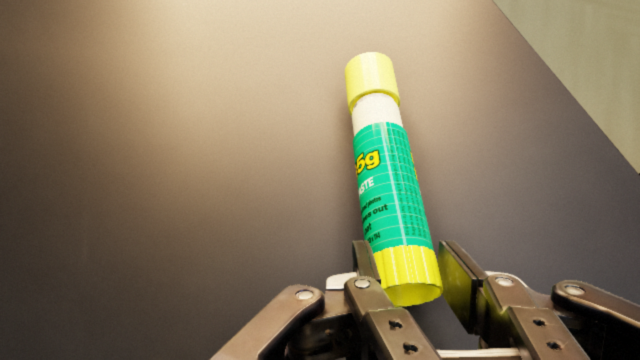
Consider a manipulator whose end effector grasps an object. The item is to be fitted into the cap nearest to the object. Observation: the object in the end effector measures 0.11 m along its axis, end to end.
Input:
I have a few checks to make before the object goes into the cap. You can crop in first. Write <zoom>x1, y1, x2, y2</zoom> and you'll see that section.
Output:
<zoom>250, 70, 470, 290</zoom>
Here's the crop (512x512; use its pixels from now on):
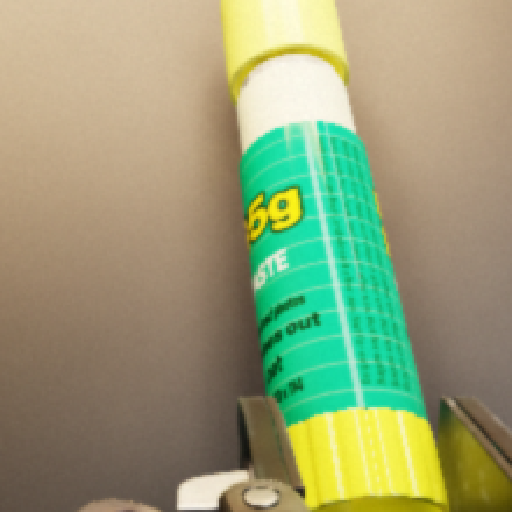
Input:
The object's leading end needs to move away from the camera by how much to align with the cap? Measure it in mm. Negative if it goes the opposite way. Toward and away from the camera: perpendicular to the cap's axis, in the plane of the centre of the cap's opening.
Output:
1
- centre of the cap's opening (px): [289, 86]
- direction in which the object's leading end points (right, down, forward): [-0.04, -0.82, 0.57]
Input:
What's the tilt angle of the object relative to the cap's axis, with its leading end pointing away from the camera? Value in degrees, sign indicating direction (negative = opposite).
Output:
5
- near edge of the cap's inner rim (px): [283, 49]
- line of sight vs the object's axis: 46°
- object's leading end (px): [289, 89]
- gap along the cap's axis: 1 mm
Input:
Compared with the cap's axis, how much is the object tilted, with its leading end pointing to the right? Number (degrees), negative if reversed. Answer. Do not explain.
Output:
-1
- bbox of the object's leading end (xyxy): [239, 51, 338, 123]
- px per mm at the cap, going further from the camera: 2.5
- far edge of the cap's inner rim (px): [294, 119]
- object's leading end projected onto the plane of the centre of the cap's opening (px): [288, 84]
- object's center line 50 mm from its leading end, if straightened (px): [316, 264]
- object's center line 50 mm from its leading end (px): [317, 253]
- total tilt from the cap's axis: 5°
